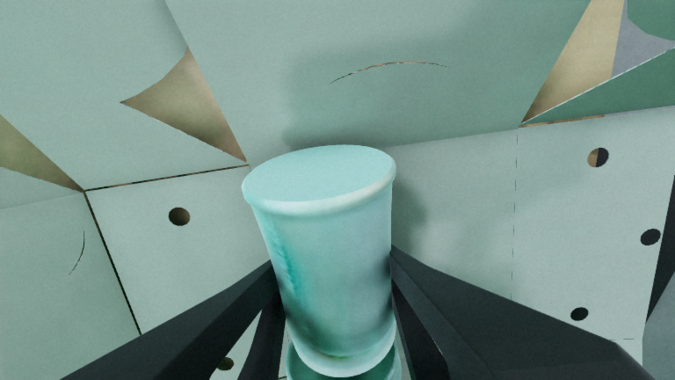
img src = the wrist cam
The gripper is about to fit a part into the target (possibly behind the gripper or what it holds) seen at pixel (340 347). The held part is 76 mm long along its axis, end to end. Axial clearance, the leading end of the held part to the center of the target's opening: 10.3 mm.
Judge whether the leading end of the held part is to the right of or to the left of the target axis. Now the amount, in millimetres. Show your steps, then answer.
Leading end at (343, 322), target at (340, 347)
Gap along the axis ≈ 10.3 mm
Pushed straight in, it lands at (346, 340)
Its miss has a component of 6.2 px to the right
Scale that way ≈ 2.18 px/mm
Offset = 6.2 / 2.18 = 2.8 mm
=> right, 2.8 mm
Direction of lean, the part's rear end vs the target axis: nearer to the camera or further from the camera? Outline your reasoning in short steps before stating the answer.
Leading end at (343, 322)
50 mm back along its center line: (328, 231)
If it were straight, that would be at (328, 220)
The difference has a component of 9.0 px nearer to the camera
At about 0.98 px/mm, that's 9.0 / 0.98 = 9.2 mm
Its rear end leans asin(9.2 / 50) = 11° that way, so its leading end points further from the camera
=> nearer
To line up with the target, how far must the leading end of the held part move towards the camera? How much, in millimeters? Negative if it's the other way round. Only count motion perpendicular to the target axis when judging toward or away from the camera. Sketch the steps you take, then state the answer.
Leading end at (343, 322), target at (340, 347)
Gap along the axis ≈ 10.3 mm
Pushed straight in, it lands at (346, 340)
Its miss has a component of 5.4 px further from the camera
Scale that way ≈ 1.77 px/mm
Offset = 5.4 / 1.77 = 3.1 mm
=> 3.1
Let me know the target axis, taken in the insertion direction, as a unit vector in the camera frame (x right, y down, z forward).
[0.13, 0.96, 0.26]
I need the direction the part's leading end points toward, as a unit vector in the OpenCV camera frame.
[0.12, 0.89, 0.43]
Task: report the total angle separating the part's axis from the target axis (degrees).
11°
